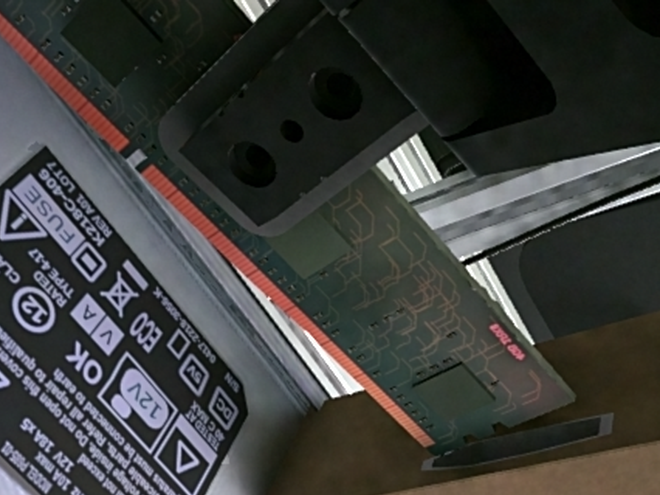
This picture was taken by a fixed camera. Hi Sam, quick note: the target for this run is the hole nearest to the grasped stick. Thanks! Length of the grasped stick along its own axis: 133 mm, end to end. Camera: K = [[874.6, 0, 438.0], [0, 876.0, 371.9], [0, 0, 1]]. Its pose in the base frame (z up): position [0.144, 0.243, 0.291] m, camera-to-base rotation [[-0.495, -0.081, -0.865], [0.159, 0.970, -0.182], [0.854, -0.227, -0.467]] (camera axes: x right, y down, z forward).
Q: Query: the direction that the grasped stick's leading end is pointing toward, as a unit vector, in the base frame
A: [-0.74, 0.65, 0.18]
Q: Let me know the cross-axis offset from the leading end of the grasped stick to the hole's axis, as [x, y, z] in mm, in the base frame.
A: [0.1, 0.1, 0.0]
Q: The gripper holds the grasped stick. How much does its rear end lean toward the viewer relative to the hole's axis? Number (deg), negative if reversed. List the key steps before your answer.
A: If it were straight, the grasped stick would be seen about 54° from end-on
It's seen about 59° from end-on
Its rear end leans 59 - 54 = 5° away from the viewer, so its leading end points toward the viewer
Final answer: -5
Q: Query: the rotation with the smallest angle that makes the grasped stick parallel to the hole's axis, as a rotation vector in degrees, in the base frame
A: [-7, -8, -1]
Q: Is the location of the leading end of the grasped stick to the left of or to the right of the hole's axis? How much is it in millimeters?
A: 0.1 mm right
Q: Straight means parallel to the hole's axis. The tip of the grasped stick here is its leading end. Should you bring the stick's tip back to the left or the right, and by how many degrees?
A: The left, 10°
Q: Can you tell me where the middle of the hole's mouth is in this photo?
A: (512, 445)
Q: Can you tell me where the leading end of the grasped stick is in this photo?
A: (501, 428)
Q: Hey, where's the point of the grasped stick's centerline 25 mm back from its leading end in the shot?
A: (411, 332)
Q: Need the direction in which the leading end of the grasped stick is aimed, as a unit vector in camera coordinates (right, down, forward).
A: [0.62, 0.65, 0.43]
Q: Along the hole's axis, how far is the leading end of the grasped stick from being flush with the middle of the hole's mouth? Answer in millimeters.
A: 4.3 mm
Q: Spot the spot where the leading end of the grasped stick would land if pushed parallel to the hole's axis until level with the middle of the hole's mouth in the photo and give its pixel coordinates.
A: (512, 444)
